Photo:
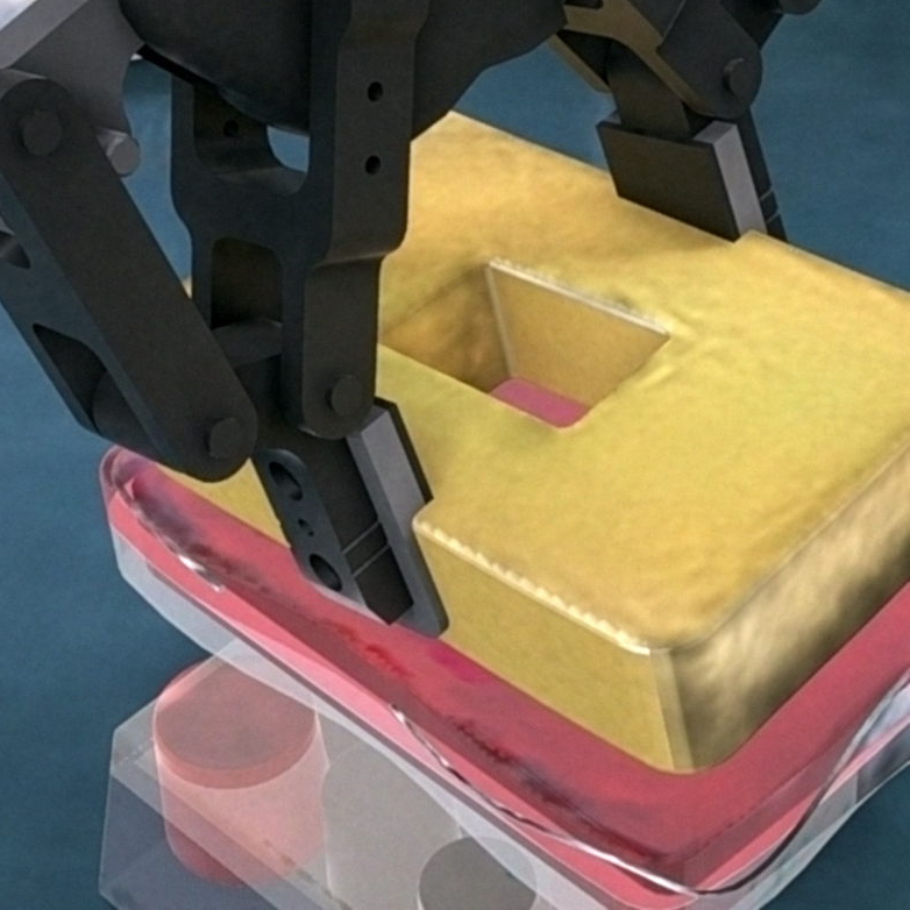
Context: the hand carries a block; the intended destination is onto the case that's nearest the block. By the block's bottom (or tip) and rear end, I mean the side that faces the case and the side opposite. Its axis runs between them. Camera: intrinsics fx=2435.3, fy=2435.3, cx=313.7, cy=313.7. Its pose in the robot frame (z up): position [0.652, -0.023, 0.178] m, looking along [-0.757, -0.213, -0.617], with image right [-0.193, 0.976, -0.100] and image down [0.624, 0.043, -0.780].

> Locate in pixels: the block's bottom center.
[555, 463]
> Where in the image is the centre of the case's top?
[530, 501]
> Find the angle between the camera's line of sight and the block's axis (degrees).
48 degrees
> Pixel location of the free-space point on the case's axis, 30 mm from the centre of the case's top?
[521, 348]
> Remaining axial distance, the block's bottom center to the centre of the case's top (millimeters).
10.6 mm
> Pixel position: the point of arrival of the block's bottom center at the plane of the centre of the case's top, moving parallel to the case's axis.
[558, 515]
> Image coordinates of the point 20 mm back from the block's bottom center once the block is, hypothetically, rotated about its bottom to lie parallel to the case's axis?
[550, 359]
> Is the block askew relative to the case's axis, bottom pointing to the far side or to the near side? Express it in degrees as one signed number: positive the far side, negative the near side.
0
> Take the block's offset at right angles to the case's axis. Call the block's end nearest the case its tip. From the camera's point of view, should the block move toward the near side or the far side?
Toward the far side.
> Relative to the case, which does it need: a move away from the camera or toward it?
away
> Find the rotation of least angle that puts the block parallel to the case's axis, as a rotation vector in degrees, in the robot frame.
[-7, -2, 0]
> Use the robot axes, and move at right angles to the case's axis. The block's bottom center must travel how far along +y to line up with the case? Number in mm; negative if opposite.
-4.6
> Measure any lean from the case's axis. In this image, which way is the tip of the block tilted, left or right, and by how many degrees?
Right, 8 degrees
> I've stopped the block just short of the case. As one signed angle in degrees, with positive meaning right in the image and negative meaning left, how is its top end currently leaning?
-8°
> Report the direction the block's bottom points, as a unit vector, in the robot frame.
[-0.03, 0.13, -0.99]
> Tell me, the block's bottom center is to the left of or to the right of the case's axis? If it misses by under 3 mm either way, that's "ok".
Right
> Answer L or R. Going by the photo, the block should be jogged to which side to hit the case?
L
